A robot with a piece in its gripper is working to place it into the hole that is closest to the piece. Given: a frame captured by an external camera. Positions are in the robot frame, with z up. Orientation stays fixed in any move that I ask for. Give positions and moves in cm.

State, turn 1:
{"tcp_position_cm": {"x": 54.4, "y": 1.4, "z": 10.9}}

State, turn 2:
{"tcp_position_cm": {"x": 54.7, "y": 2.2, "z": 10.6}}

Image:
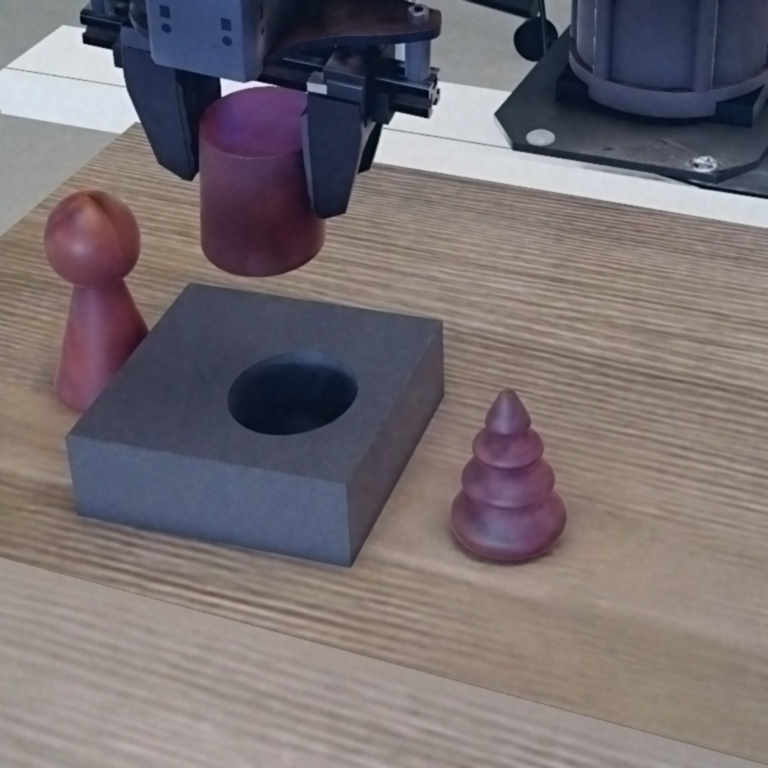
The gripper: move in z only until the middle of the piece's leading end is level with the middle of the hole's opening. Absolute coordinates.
{"x": 54.7, "y": 2.2, "z": 5.1}
